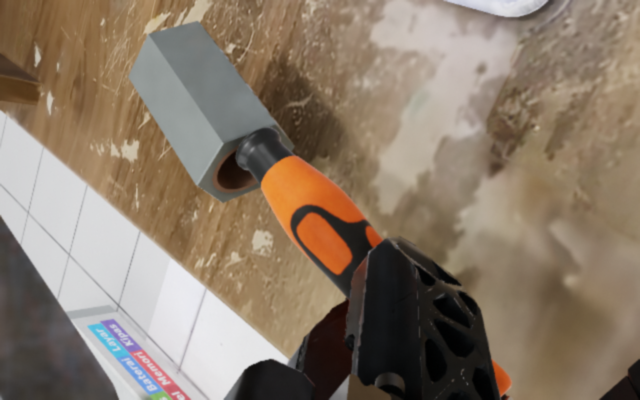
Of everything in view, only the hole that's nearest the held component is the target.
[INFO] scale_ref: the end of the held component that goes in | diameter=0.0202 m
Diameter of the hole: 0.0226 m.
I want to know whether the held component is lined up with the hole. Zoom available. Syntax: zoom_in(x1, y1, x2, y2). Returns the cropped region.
zoom_in(90, 0, 460, 370)
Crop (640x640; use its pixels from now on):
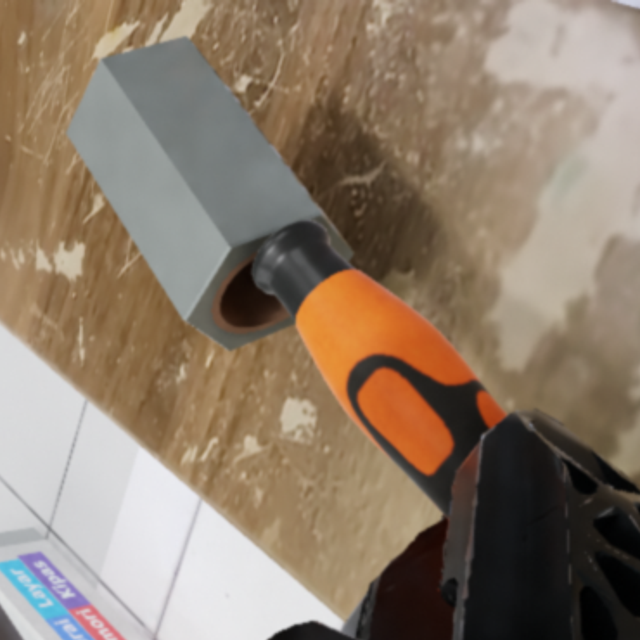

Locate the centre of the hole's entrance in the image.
(273, 286)

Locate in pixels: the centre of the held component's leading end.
(283, 249)

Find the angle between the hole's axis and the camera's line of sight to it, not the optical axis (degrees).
58°

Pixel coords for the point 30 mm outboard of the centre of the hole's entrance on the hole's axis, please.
(355, 404)

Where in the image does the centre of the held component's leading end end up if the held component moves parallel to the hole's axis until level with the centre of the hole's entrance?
(275, 237)

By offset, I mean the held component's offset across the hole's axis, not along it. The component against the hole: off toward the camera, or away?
toward the camera

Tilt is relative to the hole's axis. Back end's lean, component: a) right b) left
a

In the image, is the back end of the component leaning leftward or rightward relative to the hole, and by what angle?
Rightward, 5°

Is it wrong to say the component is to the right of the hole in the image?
No
